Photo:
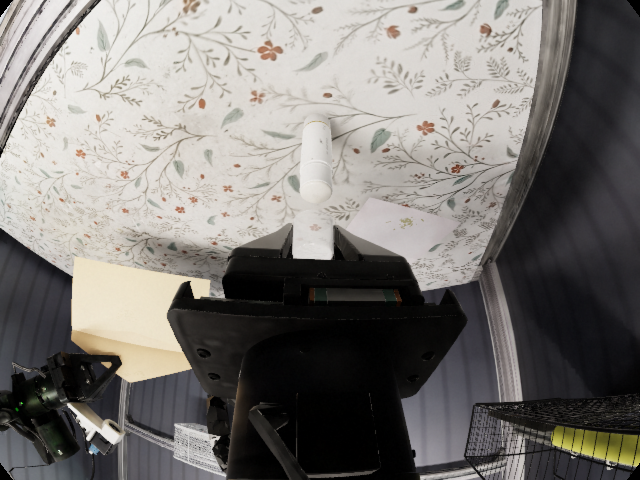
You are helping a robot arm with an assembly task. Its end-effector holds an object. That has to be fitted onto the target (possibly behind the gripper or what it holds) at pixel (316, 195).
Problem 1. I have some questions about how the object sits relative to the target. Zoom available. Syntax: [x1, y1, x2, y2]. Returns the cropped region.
[250, 170, 370, 290]
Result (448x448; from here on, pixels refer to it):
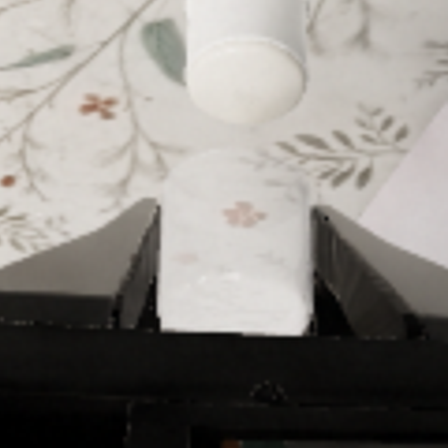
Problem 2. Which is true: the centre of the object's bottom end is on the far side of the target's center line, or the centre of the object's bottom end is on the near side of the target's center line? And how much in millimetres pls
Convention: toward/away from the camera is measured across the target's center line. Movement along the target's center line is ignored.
1 mm to the far side
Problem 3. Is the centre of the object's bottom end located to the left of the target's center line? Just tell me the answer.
yes
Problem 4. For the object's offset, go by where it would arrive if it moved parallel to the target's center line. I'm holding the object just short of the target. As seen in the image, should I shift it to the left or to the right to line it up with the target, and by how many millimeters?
To the right, 2 mm
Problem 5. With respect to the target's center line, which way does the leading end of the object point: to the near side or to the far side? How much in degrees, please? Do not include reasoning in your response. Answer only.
0.0°
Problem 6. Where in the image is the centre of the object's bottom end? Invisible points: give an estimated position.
[236, 192]
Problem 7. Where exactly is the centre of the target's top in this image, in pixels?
[246, 95]
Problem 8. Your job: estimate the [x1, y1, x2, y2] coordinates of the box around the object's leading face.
[162, 146, 310, 234]
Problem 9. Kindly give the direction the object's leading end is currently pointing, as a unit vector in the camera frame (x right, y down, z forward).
[0.00, -0.84, 0.54]
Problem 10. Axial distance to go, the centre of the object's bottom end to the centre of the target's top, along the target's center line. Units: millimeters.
23 mm
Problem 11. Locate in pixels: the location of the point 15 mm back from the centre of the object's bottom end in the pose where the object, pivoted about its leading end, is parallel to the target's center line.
[235, 265]
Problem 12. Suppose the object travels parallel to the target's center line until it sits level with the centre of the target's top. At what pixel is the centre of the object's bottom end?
[238, 97]
